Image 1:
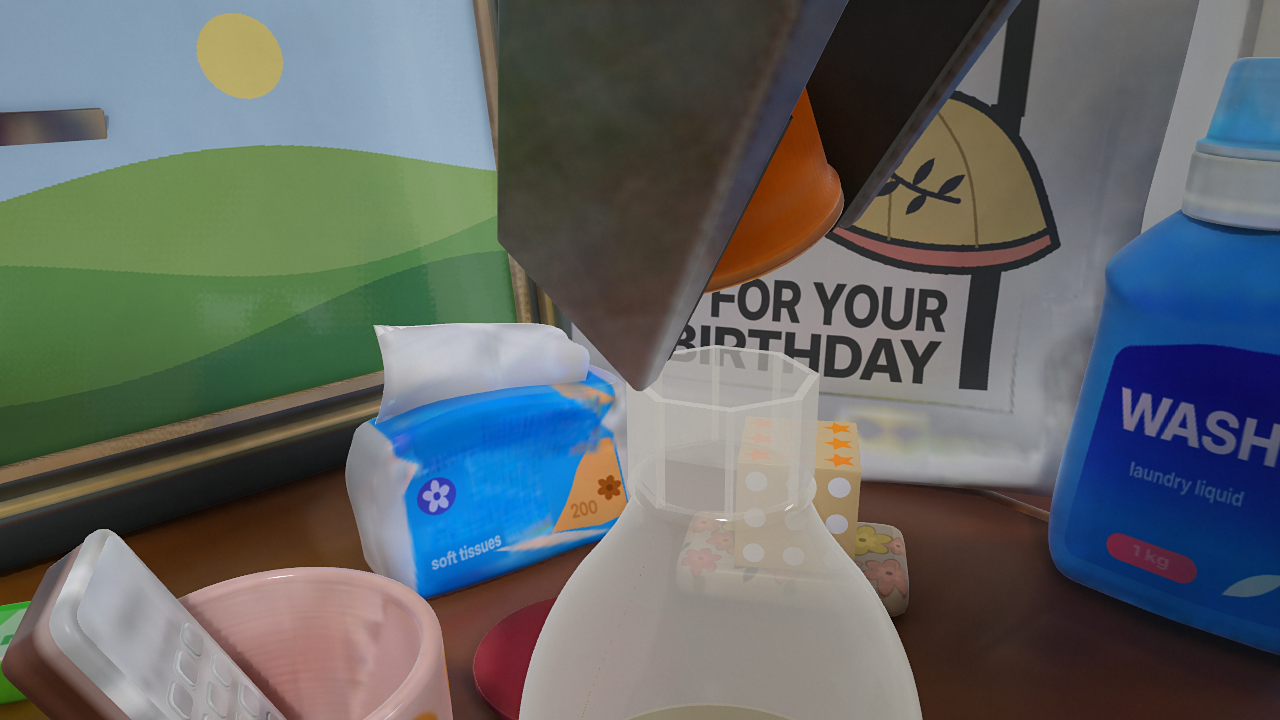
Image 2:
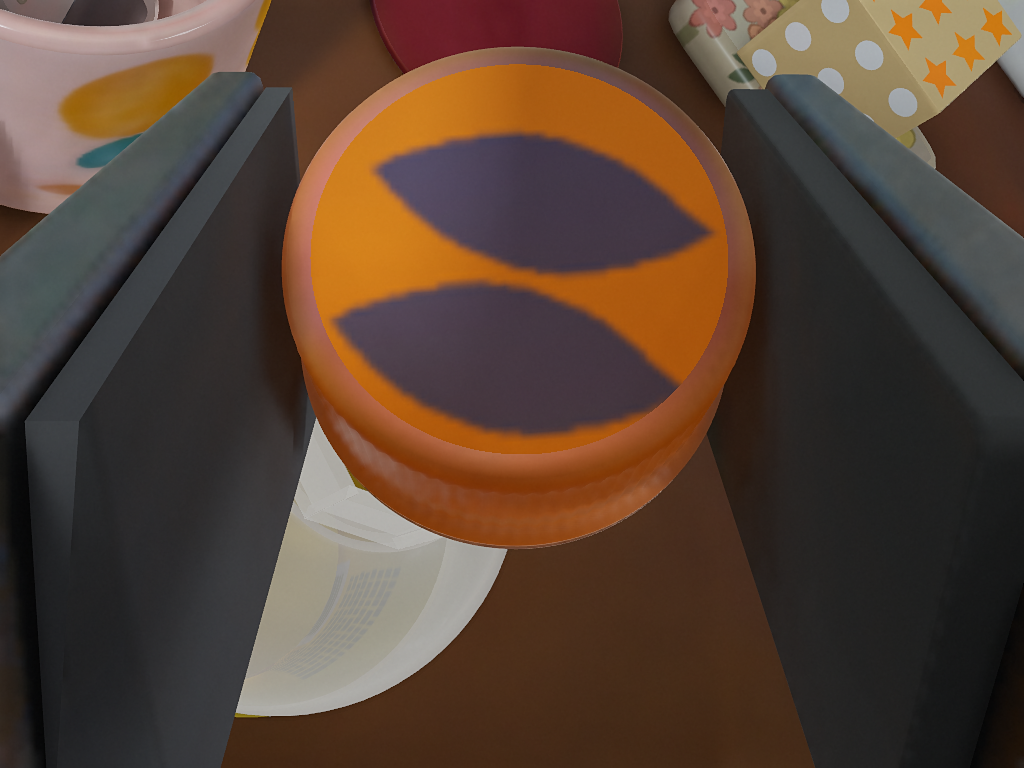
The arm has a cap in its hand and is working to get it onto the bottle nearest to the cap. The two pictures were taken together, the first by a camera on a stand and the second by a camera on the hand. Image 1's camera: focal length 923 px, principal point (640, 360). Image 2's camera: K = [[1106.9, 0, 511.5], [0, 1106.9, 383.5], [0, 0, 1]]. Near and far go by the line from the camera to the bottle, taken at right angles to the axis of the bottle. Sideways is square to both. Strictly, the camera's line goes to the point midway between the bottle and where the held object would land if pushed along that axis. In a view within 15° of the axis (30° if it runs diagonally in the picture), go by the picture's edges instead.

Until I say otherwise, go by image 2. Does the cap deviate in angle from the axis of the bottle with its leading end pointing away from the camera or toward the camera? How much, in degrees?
Away, 18 degrees
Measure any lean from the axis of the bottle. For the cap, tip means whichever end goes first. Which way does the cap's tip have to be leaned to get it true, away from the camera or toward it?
Toward
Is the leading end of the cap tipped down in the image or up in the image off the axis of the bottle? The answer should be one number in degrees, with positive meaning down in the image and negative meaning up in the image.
+14
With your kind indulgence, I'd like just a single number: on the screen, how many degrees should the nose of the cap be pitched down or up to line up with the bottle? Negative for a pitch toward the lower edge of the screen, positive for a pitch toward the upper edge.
+14°
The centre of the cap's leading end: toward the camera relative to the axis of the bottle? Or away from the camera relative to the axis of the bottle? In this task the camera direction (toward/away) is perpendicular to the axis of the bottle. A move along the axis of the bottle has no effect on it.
Toward
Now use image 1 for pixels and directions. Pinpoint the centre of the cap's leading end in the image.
(723, 233)
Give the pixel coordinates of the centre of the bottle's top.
(723, 374)
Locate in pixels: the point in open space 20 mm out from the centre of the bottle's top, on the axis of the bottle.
(726, 241)
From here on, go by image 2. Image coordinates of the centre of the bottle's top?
(436, 391)
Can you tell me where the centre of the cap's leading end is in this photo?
(514, 342)
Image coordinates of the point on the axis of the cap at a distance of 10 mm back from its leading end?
(516, 301)
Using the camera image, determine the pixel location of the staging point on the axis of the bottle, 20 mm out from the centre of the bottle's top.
(518, 342)
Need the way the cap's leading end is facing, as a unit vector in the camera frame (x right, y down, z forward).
[-0.02, 0.26, 0.96]
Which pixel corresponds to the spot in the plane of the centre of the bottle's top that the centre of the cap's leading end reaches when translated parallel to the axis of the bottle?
(427, 394)
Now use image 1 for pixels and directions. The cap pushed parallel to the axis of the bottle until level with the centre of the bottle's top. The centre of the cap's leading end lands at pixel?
(720, 376)
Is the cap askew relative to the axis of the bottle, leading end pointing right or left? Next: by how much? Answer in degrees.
Right, 18 degrees
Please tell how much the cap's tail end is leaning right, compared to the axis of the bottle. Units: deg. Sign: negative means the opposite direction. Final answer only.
-18
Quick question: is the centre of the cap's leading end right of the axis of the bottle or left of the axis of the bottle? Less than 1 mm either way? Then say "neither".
neither
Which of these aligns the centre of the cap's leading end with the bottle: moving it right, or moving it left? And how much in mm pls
0 mm
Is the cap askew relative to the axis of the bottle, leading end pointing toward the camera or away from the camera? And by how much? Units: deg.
Away, 14 degrees
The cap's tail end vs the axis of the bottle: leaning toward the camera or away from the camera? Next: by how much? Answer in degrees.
Toward, 14 degrees
